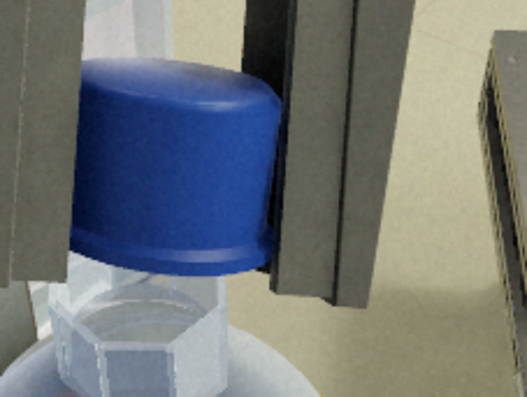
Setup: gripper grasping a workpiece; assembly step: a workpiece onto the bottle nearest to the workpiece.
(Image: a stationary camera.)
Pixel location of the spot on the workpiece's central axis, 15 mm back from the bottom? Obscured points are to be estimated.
(163, 130)
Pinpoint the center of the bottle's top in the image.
(136, 276)
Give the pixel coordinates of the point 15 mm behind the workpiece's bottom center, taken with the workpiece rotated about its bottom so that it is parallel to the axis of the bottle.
(147, 155)
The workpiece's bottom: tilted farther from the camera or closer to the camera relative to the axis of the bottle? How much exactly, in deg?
29 degrees closer
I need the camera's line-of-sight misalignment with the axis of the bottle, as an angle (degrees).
40
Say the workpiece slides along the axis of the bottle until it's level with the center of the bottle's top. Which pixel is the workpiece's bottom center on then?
(155, 270)
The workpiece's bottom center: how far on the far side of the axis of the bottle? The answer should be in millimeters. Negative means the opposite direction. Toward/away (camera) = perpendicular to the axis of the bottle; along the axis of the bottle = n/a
1
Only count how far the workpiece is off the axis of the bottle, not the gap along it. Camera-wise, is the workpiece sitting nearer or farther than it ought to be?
farther
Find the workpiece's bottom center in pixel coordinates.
(152, 229)
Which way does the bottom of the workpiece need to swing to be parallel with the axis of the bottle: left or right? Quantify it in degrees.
10 degrees right
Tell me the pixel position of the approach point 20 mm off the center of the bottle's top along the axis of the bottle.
(127, 183)
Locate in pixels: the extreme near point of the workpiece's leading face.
(169, 275)
